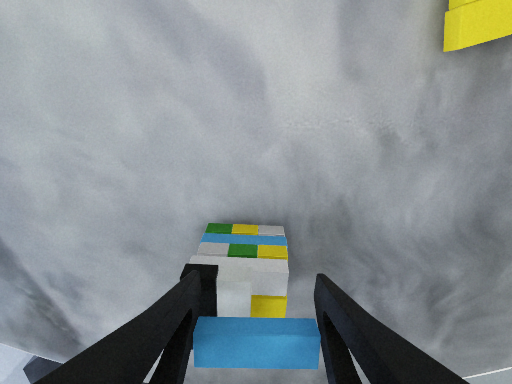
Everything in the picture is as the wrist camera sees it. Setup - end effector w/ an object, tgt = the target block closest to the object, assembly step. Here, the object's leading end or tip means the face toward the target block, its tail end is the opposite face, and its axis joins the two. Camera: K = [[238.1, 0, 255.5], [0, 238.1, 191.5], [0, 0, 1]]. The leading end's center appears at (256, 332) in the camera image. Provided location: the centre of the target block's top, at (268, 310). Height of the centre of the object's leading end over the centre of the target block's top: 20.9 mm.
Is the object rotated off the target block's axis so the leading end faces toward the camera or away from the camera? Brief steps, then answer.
If it were straight, the object would be seen about 55° from end-on
It's seen about 42° from end-on
Its tail end leans 55 - 42 = 13° toward the camera, so its leading end points away from the camera
=> Away
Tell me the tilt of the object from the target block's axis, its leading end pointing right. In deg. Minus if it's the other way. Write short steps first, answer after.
Leading end at (256, 332)
10 mm back along its center line: (256, 352)
If it were straight, that would be at (256, 356)
The difference has a component of 0.5 px right
At about 2.47 px/mm, that's 0.5 / 2.47 = 0.2 mm
Its tail end leans asin(0.2 / 10) = 1° that way, so its leading end points left
=> -1
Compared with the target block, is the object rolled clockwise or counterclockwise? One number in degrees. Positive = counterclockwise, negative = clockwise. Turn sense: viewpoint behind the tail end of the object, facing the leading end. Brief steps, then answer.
Across its leading end, its midline runs from (199, 331) to (313, 333)
Matched to the target block, that would run from (199, 331) to (313, 334)
So it's rolled about 1° counterclockwise
=> 1
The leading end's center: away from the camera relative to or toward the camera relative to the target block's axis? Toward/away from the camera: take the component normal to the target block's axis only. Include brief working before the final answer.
Leading end at (256, 332), target block at (268, 310)
Gap along the axis ≈ 20.9 mm
Pushed straight on, it lands at (257, 295)
Its miss has a component of 15.0 px toward the camera
Scale that way ≈ 1.35 px/mm
Offset = 15.0 / 1.35 = 11.1 mm
=> Toward
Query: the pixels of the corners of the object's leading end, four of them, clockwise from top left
(198, 315), (315, 317), (312, 349), (199, 347)
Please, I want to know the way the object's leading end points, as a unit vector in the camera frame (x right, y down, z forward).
[0.00, -0.19, 0.98]
